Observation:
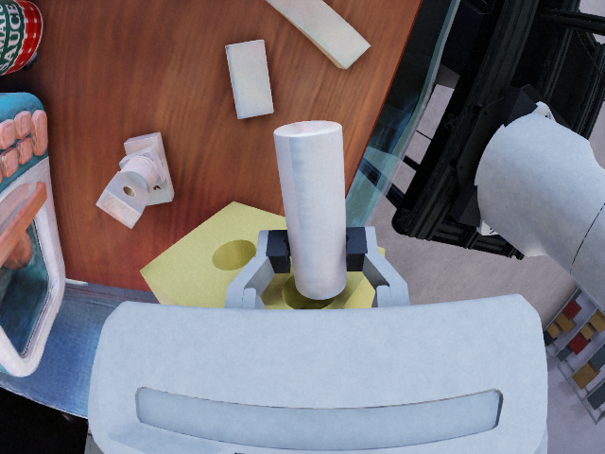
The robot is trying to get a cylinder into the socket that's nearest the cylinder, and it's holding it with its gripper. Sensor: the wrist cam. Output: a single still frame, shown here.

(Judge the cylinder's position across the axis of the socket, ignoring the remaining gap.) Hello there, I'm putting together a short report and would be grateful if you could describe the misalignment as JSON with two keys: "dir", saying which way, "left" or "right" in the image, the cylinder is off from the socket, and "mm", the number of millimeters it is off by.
{"dir": "right", "mm": 7}
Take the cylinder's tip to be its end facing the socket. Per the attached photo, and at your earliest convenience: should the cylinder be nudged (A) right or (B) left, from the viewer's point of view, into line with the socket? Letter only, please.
B
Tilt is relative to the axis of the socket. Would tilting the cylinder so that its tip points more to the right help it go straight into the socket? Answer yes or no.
yes
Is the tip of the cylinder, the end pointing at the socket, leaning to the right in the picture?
No
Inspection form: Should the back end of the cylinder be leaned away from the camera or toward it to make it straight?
The back end should be leaned 4.0° toward the camera.
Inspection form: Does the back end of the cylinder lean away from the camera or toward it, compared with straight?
The back end leans 4.0° away from the camera.
